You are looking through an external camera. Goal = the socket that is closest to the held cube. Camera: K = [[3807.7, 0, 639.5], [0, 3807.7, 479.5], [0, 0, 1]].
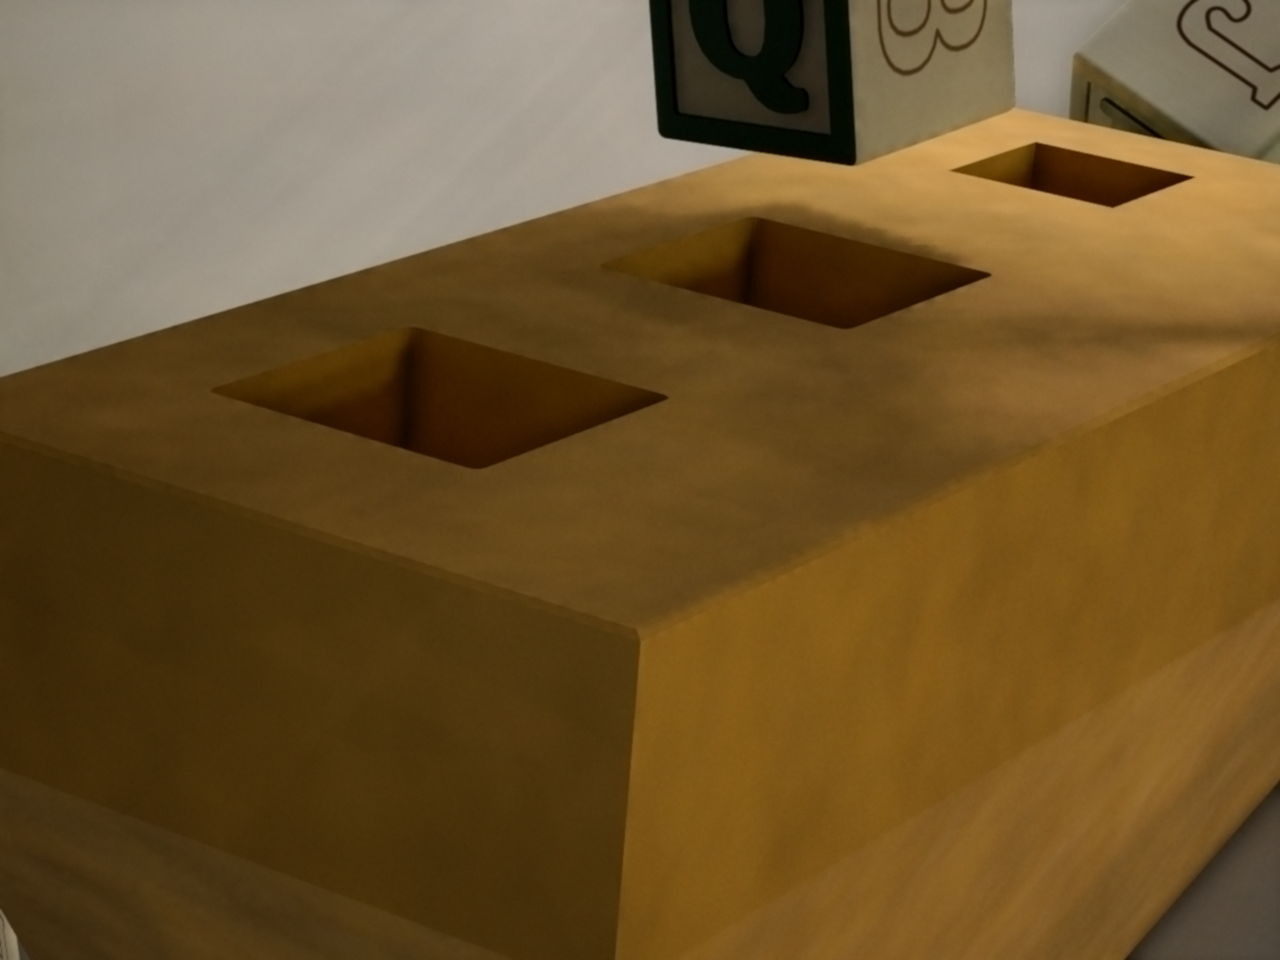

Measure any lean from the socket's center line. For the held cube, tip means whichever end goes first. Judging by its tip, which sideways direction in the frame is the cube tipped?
Right

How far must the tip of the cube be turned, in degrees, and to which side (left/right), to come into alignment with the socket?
8 degrees, left

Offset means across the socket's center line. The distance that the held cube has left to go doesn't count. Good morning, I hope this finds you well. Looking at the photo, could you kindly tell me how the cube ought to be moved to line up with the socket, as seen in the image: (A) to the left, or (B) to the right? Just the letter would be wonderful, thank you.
A

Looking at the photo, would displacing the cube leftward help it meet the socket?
Yes

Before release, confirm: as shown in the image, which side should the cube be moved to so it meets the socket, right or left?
Left

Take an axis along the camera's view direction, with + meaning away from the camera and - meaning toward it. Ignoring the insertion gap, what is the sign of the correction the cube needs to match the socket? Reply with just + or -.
-

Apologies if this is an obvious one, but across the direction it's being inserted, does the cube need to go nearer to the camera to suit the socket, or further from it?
nearer
